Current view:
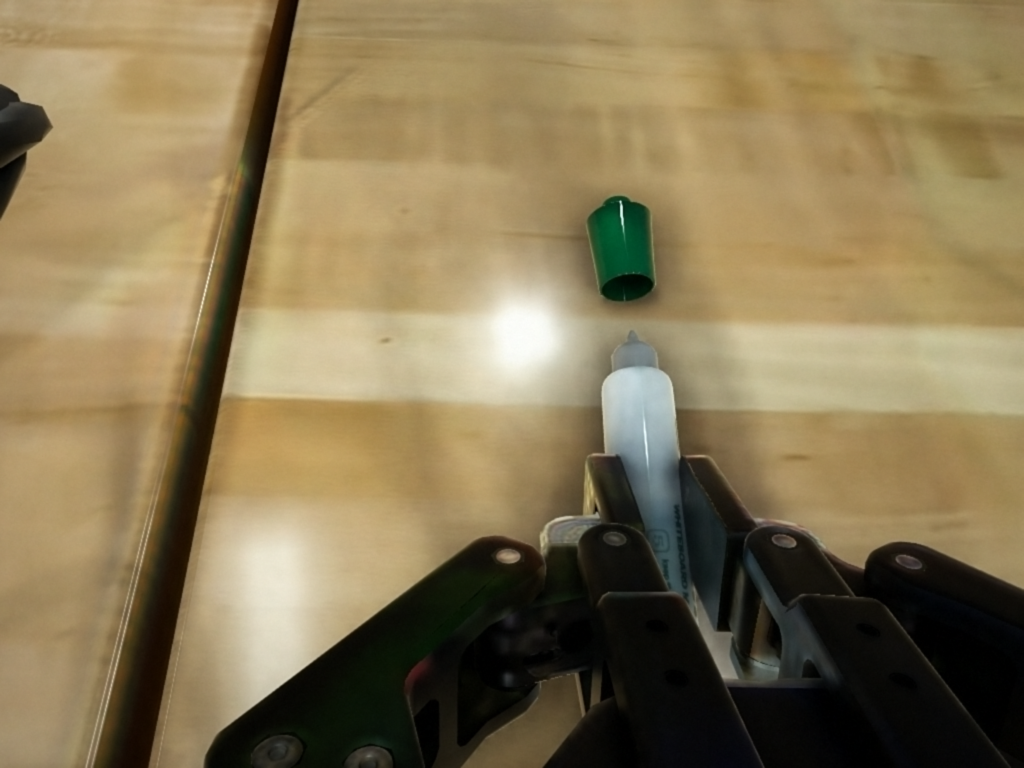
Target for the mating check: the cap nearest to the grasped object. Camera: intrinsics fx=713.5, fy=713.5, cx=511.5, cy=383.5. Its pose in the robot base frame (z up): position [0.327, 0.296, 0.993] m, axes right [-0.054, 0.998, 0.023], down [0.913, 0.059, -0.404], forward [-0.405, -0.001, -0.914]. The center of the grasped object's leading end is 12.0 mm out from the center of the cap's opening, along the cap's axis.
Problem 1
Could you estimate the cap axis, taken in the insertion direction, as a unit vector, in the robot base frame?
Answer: [-0.99, -0.10, 0.00]
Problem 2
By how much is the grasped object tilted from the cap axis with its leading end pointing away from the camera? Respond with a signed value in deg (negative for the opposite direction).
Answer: 6
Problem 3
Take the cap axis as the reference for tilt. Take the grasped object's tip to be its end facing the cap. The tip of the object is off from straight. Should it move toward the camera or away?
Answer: toward
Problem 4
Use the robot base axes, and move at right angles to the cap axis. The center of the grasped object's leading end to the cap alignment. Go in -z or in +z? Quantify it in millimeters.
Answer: +z, 2.2 mm
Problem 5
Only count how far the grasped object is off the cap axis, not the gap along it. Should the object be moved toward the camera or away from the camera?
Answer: toward the camera
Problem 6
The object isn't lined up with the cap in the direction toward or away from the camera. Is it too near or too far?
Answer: Too far
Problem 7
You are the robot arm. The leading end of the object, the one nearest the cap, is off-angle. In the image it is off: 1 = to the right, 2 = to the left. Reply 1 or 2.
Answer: 1
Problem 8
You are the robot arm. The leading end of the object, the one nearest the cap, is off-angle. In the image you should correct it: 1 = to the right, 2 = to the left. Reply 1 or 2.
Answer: 2
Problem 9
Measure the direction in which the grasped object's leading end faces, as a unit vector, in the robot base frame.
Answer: [-1.00, -0.04, -0.08]
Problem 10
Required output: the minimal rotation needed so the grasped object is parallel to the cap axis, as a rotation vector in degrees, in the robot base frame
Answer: [0, 5, 4]
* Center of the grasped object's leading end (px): (632, 331)
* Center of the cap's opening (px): (627, 287)
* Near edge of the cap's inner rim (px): (625, 274)
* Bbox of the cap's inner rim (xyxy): [601, 273, 652, 300]
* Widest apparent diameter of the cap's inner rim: 52 px
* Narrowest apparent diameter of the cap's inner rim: 26 px
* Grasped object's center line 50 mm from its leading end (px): (646, 514)
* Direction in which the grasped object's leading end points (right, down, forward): [0.01, -0.88, 0.48]
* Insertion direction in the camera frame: [-0.05, -0.92, 0.40]
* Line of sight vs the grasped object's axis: 57°
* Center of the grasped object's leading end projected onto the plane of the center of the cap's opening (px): (626, 292)
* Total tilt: 6°
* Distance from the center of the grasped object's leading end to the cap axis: 2.2 mm
